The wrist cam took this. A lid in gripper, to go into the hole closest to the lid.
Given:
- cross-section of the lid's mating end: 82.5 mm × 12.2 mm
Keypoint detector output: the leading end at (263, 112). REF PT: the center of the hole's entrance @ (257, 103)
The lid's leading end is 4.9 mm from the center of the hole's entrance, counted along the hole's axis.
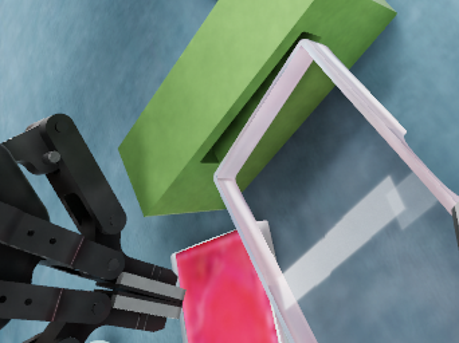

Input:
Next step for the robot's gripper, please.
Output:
Tilt the lid's tail end 10° further from the camera, pivoting on its leading end. Move the lid 2 mm nearer to the camera. Then push it straight in.
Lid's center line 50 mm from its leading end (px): (317, 194)
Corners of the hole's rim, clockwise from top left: (303, 30), (322, 37), (219, 163), (198, 163)
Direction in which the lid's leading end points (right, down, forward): [-0.47, -0.59, 0.66]
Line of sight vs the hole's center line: 57°
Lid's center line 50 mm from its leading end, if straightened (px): (320, 203)
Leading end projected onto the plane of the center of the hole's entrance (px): (258, 104)
